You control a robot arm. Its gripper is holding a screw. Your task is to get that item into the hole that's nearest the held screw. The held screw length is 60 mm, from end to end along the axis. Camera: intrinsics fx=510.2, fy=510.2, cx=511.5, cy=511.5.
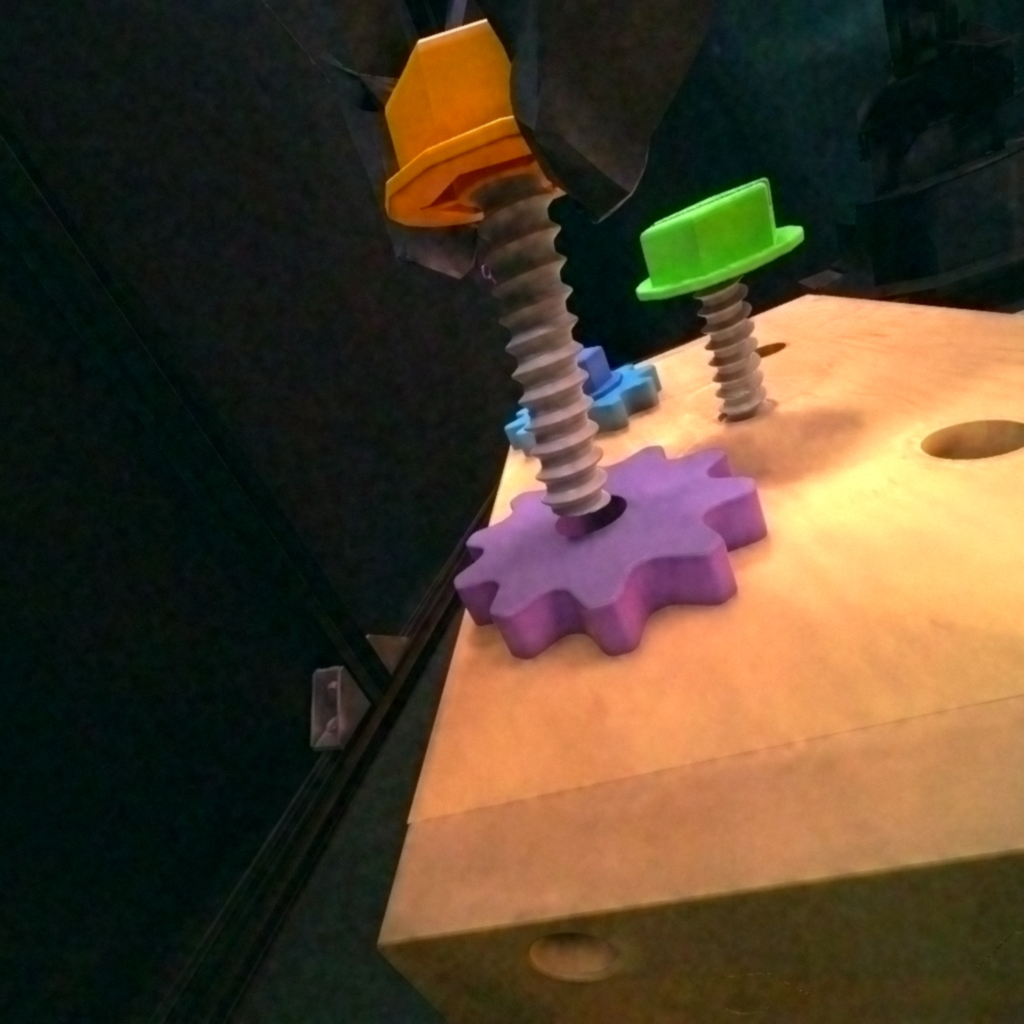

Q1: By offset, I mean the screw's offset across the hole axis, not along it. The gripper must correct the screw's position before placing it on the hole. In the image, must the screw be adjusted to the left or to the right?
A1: To the right
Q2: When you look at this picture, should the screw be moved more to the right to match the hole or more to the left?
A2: right
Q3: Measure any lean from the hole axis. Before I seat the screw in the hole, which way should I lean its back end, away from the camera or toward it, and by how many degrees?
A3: Toward the camera, by 4 degrees.
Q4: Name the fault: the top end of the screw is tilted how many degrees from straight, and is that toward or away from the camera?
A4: 4 degrees away from the camera
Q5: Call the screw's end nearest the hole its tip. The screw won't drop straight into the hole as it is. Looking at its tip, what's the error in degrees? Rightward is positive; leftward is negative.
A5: -10°
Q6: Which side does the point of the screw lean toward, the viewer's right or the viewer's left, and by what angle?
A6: The viewer's left, 10°
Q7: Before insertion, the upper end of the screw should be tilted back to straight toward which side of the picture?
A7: Left
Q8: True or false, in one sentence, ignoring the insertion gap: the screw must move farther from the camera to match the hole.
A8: True, it must move farther from the camera.
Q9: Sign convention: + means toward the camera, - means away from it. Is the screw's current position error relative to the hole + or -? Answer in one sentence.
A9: The error is +.
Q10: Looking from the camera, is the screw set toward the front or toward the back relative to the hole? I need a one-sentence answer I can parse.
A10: It is set toward the front.
